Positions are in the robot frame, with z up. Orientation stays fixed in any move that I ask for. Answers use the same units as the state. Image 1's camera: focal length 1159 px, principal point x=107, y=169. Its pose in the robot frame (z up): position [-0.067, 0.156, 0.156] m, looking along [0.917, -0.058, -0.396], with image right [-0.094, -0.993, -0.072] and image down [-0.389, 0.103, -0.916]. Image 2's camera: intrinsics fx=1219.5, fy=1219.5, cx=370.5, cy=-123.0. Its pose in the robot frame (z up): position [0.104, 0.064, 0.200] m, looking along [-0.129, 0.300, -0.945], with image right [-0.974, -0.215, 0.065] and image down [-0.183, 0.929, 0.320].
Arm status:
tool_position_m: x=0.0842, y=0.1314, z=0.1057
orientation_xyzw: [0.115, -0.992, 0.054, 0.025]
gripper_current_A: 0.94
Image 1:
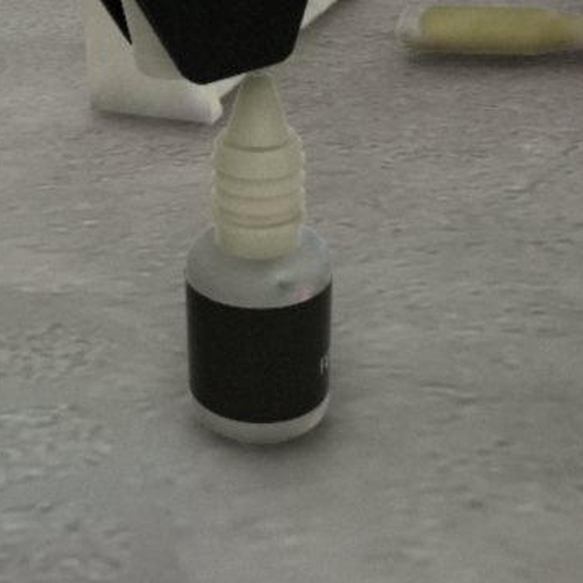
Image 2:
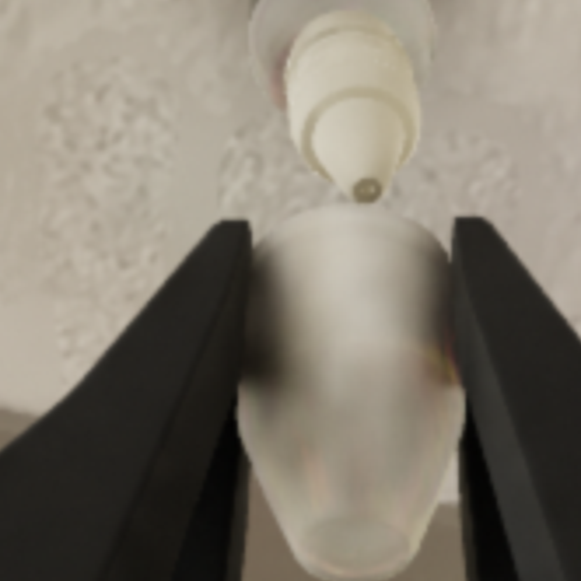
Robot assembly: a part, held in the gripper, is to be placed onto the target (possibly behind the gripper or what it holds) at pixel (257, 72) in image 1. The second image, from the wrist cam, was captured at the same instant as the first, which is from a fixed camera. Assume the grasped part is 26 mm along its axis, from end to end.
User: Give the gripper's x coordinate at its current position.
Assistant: 0.0842 m
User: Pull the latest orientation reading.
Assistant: [0.115, -0.992, 0.054, 0.025]
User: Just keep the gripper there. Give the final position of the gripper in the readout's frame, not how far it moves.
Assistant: x=0.0842, y=0.1314, z=0.1057
